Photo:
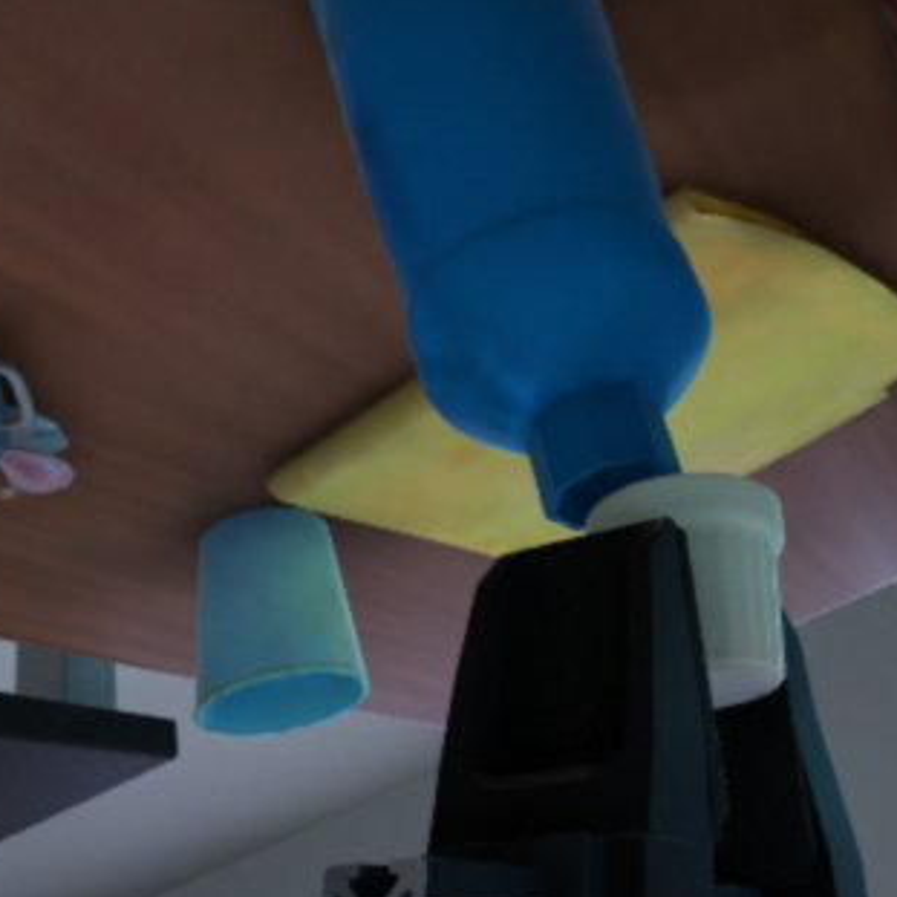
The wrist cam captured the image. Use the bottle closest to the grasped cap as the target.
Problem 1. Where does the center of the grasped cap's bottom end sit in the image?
(682,513)
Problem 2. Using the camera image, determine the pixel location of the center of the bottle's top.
(614,495)
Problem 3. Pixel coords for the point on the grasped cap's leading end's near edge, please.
(671,470)
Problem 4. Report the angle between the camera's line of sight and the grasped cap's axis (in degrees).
66°
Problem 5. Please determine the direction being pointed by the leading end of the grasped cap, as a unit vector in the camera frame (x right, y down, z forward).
[-0.11, -0.87, 0.49]
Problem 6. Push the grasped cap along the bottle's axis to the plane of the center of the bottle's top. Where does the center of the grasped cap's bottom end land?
(661,451)
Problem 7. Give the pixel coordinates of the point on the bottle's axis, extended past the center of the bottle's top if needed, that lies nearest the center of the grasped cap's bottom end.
(632,555)
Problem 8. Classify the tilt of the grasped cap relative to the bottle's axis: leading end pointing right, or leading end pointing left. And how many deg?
right, 11°
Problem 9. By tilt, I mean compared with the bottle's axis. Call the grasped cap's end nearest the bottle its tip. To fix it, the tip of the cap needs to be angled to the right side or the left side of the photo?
It needs to be angled to the left side.
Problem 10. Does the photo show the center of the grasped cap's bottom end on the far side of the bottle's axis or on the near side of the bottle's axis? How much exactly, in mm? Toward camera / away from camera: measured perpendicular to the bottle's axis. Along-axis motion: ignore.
near side, 8.2 mm
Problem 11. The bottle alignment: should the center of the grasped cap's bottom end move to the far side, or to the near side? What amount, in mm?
far side, 8.2 mm
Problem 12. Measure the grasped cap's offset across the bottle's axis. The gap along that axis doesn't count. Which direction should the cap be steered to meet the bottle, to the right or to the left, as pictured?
It should be steered to the left.
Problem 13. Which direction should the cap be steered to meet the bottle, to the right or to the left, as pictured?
It should be steered to the left.
